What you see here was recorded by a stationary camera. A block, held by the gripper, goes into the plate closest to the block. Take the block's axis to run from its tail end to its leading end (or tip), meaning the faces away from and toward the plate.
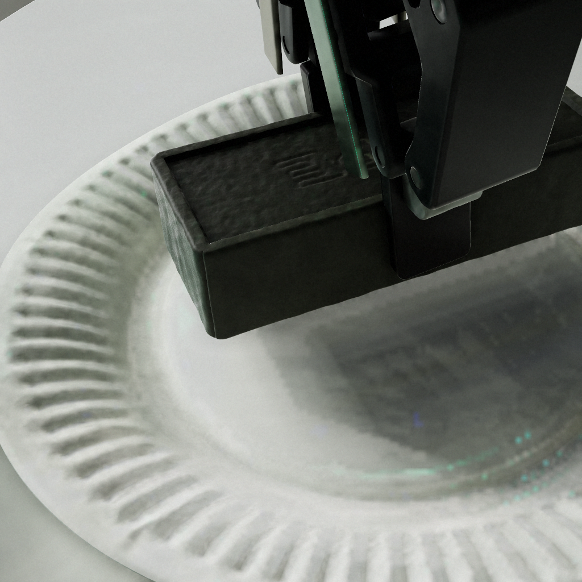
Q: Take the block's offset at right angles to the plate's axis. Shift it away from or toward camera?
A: Toward
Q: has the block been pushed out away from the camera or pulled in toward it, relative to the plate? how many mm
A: pushed out away from the camera, 9.7 mm
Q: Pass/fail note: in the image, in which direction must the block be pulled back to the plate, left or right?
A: Left
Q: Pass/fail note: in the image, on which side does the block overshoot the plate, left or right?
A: Right
